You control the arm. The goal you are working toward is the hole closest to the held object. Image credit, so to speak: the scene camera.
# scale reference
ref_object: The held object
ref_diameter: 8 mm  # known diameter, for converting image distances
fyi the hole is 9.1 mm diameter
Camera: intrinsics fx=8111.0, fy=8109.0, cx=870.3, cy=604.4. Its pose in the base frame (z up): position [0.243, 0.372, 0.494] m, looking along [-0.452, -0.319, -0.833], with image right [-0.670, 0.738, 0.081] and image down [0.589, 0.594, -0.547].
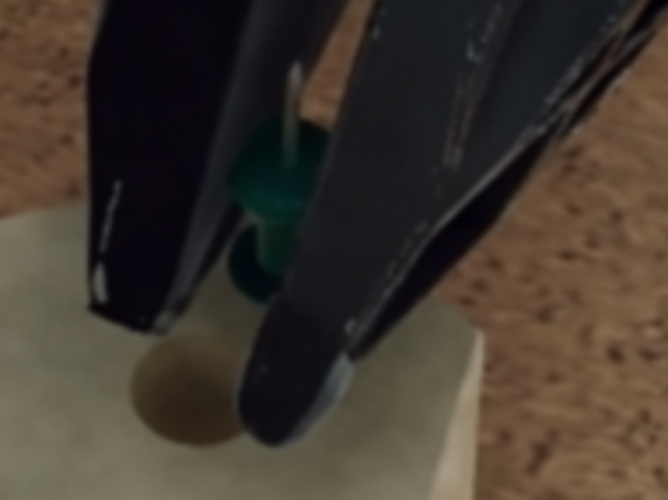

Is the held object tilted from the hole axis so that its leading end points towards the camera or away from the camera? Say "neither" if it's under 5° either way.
neither

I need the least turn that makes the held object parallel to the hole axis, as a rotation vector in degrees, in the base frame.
[2, 0, 0]

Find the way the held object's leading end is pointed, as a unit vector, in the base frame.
[0.00, -0.04, -1.00]

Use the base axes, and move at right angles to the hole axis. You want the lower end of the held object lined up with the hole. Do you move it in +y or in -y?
-y

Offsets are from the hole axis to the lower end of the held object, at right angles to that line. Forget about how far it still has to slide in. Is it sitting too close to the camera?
No

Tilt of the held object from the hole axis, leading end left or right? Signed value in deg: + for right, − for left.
-1

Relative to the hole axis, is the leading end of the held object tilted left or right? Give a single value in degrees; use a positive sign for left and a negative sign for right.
1
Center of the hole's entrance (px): (198, 389)
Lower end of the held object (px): (279, 273)
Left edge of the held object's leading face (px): (226, 271)
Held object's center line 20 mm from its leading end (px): (293, 98)
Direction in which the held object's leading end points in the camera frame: [-0.11, 0.52, 0.85]
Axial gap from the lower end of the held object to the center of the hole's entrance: 8.2 mm
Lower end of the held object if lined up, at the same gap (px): (199, 318)
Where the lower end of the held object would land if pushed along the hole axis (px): (277, 345)
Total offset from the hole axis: 6.4 mm
